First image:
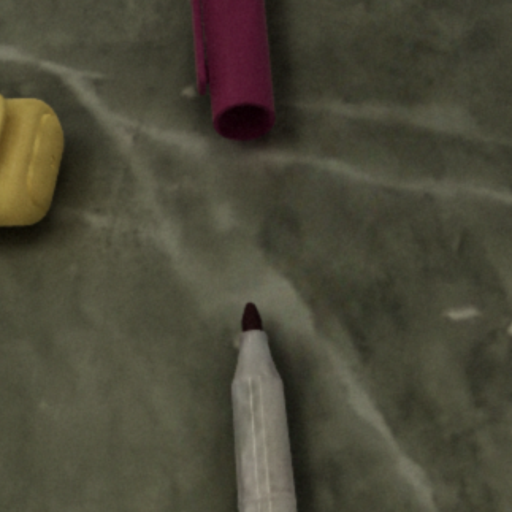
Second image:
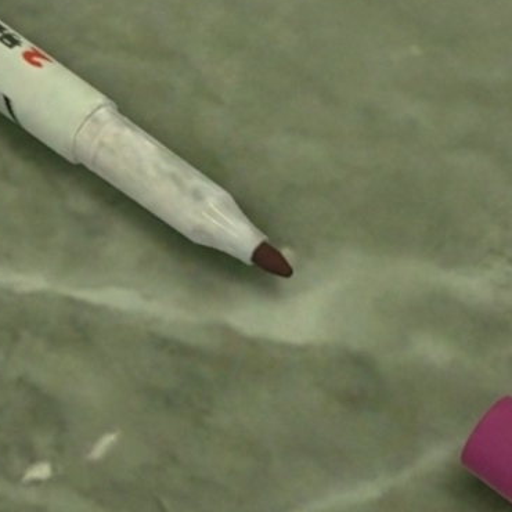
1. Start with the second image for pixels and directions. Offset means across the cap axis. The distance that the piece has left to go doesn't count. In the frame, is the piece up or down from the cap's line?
It's up from the line in the frame.
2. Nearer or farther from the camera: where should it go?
nearer
